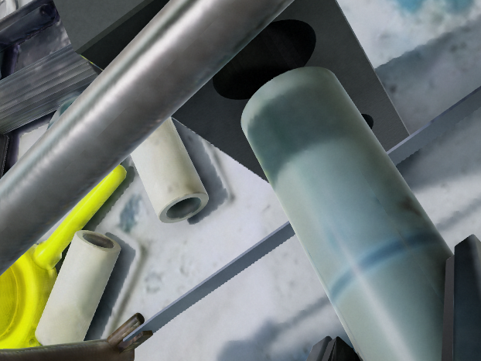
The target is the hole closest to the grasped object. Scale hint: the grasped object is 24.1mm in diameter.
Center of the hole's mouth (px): [265, 61]
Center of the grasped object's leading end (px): [289, 104]
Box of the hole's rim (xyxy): [213, 19, 316, 99]
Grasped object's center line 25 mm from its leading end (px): [340, 191]
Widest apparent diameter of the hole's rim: 115 px
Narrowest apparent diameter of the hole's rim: 62 px

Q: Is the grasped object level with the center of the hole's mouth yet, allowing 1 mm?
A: No
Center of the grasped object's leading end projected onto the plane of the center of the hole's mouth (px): [270, 72]

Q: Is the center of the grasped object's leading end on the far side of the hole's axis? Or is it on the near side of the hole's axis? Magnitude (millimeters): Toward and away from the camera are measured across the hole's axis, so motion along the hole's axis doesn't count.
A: 4.9 mm to the far side

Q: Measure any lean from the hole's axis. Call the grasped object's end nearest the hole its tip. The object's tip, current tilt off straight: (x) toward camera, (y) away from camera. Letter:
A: y

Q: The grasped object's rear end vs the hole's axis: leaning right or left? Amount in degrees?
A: 0°
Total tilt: 6°
